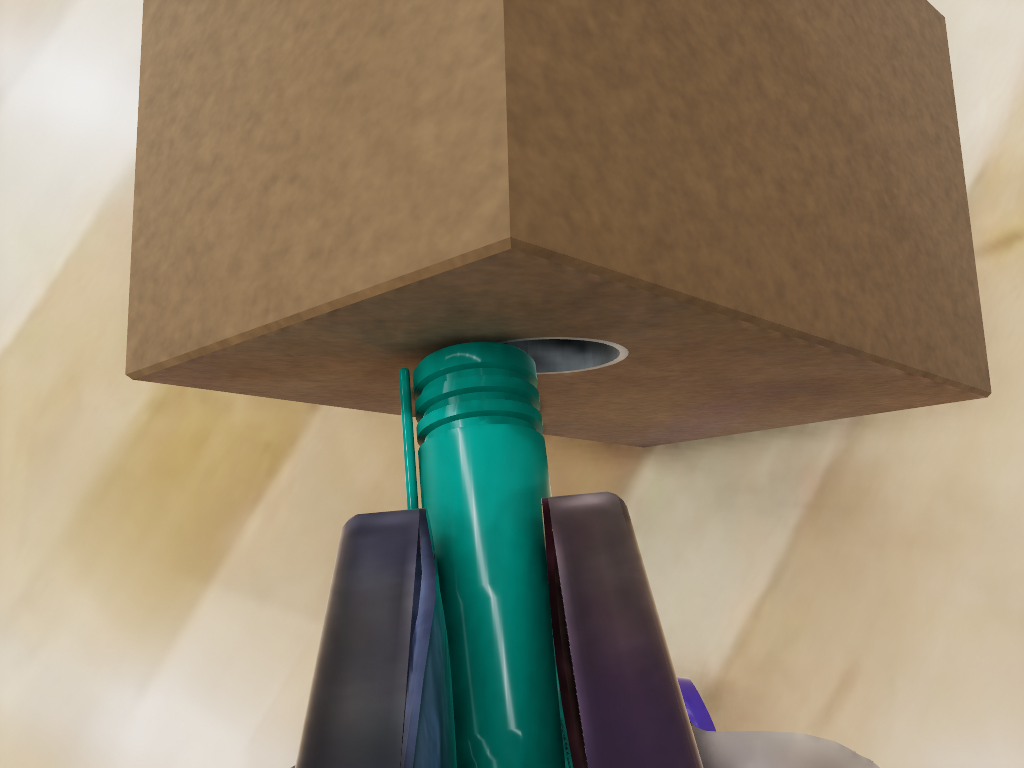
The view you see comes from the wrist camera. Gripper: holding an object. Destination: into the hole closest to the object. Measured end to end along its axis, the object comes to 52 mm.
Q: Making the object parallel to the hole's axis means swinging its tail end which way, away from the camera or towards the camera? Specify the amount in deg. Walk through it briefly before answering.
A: If it were straight, the object would be seen about 78° from end-on
It's seen about 65° from end-on
Its tail end leans 78 - 65 = 13° towards the camera, so its leading end points away from the camera
=> 13° away
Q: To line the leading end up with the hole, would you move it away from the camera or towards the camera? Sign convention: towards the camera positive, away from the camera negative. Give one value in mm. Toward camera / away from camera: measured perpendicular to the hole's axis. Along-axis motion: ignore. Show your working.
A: Leading end at [466, 368], hole at [534, 357]
Gap along the axis ≈ 1.6 mm
Pushed straight in, it lands at [465, 352]
Its miss has a component of 6.4 px towards the camera
Scale that way ≈ 2.3 px/mm
Offset = 6.4 / 2.3 = 2.8 mm
=> -2.8
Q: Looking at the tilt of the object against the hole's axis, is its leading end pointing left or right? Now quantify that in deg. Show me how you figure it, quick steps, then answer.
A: Leading end at [466, 368]
30 mm back along its center line: [499, 683]
If it were straight, that would be at [472, 687]
The difference has a component of 28.8 px right
At about 11.3 px/mm, that's 28.8 / 11.3 = 2.5 mm
Its tail end leans asin(2.5 / 30) = 5° that way, so its leading end points left
=> 5° left
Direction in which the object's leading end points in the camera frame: [-0.11, -0.91, 0.41]
